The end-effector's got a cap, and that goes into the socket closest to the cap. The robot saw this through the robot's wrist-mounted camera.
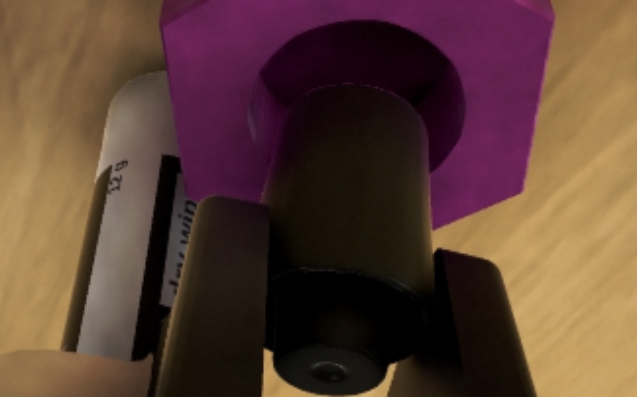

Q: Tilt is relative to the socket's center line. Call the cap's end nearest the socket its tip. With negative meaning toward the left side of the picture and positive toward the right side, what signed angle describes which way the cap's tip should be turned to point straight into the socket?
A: -7.0°
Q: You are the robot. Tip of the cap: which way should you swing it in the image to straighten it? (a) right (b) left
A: b
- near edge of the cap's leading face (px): (348, 80)
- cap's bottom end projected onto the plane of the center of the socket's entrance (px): (353, 115)
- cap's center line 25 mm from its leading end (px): (331, 346)
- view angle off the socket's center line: 36.5 degrees
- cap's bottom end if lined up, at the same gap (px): (357, 135)
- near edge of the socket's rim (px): (351, 19)
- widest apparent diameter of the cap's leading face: 149 px
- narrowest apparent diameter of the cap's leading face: 100 px
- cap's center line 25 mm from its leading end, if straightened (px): (364, 315)
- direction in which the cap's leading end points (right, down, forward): [0.09, -0.85, 0.52]
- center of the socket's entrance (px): (356, 117)
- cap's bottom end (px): (354, 134)
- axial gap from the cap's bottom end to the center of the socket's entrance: 3.2 mm
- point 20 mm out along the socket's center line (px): (364, 249)
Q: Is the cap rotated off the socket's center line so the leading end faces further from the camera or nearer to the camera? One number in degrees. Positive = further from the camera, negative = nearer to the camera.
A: -10.6
